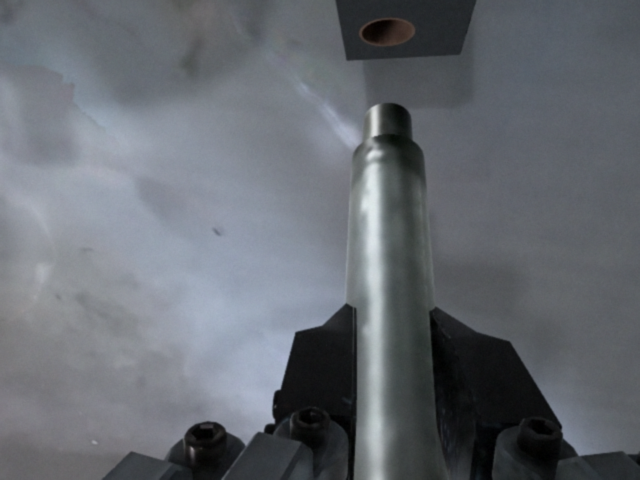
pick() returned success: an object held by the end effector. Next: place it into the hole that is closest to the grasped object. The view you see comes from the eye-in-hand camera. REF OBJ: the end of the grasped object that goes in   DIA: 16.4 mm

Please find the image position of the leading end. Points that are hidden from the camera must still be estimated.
x=387, y=122
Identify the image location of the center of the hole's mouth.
x=386, y=32
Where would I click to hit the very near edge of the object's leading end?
x=386, y=102
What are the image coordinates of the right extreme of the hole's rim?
x=412, y=31
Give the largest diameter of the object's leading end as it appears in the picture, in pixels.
49 px
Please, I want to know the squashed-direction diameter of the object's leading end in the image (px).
38 px
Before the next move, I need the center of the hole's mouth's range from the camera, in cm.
19.3 cm
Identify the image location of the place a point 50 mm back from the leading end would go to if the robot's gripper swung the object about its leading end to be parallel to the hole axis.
x=387, y=269
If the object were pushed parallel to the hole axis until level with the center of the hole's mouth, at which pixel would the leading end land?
x=386, y=30
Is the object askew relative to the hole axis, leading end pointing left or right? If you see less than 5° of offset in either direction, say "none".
none
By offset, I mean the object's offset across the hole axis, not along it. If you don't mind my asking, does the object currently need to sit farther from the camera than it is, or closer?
farther
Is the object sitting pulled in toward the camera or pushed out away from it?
Pulled in toward the camera, 1.5 mm.
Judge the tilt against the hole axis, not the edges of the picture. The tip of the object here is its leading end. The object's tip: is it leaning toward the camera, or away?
away
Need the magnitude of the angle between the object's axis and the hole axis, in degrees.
31°
